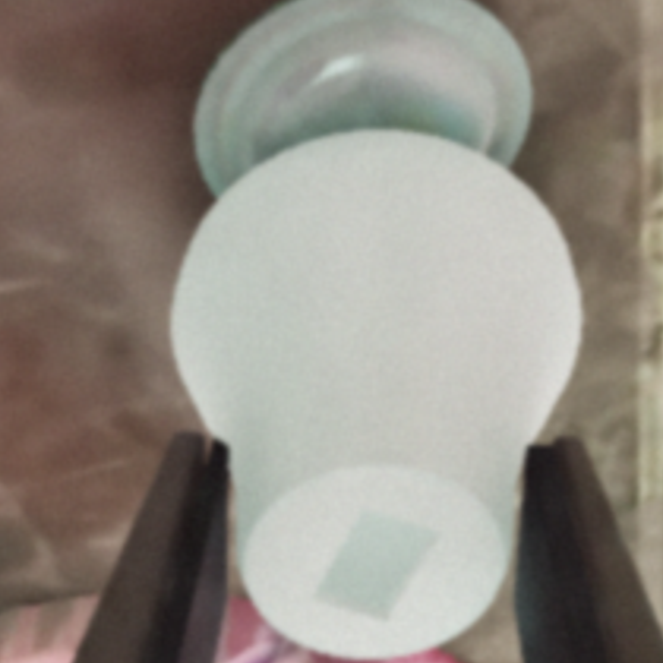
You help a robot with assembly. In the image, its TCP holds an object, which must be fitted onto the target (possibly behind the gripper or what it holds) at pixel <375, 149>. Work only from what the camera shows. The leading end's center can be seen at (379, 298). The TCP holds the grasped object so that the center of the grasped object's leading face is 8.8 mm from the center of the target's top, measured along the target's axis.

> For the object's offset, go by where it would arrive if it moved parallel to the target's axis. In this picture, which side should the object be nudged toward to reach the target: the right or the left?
It should be nudged toward the right.
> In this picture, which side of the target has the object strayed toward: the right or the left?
It has strayed toward the left.
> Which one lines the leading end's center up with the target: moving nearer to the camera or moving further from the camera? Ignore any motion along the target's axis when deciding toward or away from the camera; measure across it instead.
nearer
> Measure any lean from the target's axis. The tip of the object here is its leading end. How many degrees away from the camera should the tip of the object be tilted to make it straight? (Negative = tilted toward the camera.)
-13°
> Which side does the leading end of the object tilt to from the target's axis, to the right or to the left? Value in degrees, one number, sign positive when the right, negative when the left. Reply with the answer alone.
8
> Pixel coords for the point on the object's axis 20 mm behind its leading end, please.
(378, 391)
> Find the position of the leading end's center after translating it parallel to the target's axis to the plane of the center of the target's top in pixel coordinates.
(370, 256)
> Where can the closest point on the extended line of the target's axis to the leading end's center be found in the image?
(385, 190)
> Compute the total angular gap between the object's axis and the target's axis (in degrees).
15
